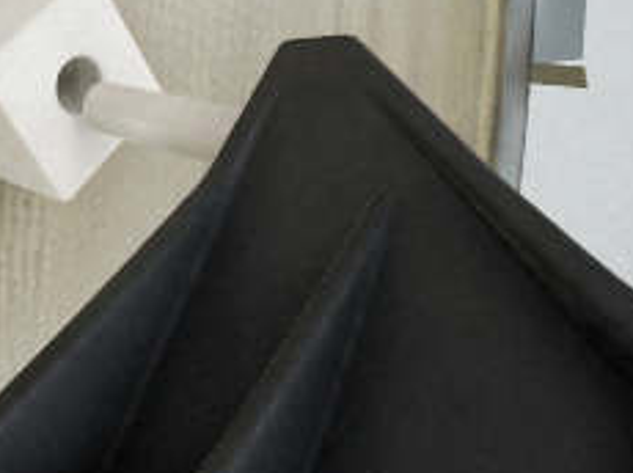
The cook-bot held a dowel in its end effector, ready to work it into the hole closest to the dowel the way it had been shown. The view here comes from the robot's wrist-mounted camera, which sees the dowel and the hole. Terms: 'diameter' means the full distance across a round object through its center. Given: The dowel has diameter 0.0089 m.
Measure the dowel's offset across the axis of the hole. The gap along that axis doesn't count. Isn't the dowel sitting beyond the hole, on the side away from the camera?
Yes

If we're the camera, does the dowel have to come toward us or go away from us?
toward us

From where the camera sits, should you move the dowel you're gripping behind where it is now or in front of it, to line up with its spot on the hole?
In front

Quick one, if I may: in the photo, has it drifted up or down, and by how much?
Down, 2.7 mm

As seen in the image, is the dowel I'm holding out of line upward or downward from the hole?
downward

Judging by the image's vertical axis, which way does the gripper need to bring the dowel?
Up
